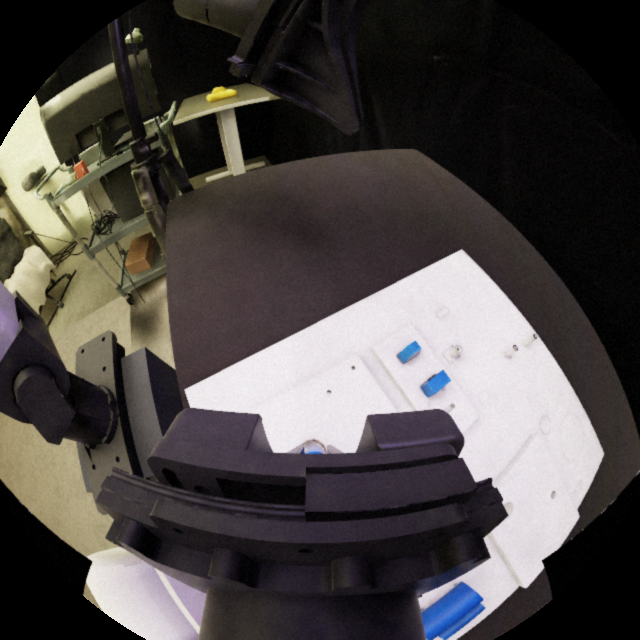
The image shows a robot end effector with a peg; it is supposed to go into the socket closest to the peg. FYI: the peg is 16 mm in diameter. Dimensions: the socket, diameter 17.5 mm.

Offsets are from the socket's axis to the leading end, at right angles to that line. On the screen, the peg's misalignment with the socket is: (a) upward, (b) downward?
(b) downward
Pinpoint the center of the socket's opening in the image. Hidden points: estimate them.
(312, 452)
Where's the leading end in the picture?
(315, 456)
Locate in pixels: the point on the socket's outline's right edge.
(324, 452)
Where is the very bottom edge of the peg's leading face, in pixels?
(315, 467)
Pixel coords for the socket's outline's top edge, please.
(312, 441)
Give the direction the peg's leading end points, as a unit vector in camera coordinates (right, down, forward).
[-0.01, 0.43, 0.90]
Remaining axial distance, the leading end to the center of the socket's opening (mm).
Hard to tell when looking along the axis: about 13 to 34 mm. A side view would settle it.
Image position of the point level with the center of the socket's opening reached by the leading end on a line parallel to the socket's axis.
(315, 456)
